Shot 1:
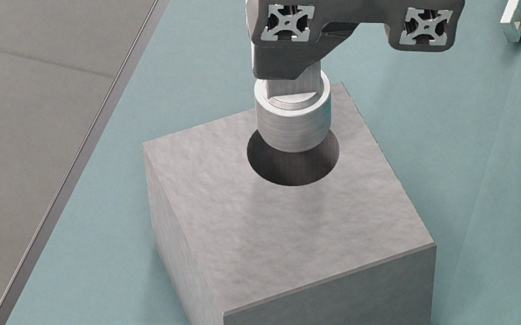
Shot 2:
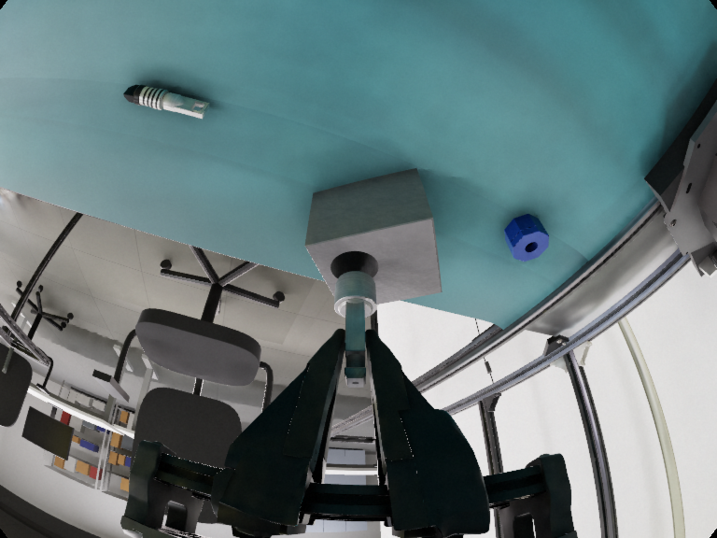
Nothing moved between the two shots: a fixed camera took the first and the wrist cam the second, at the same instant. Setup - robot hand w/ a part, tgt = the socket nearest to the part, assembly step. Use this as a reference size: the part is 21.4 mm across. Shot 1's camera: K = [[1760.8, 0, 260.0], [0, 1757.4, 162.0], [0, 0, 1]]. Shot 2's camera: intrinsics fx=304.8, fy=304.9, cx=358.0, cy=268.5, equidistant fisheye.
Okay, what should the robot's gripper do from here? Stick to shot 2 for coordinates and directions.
It's lined up and straight, so guide it straight in.
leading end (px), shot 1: (293, 127)
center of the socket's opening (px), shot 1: (293, 150)
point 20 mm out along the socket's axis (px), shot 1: (292, 104)
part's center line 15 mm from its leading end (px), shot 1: (292, 91)
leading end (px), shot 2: (355, 282)
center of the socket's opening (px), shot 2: (354, 268)
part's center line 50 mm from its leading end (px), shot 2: (355, 370)
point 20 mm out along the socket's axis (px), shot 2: (355, 297)
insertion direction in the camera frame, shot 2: [-0.02, -0.75, 0.66]
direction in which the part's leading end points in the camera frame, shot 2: [-0.01, -0.76, 0.65]
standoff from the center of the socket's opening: 11 mm
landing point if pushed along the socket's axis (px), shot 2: (355, 267)
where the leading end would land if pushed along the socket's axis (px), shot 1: (294, 151)
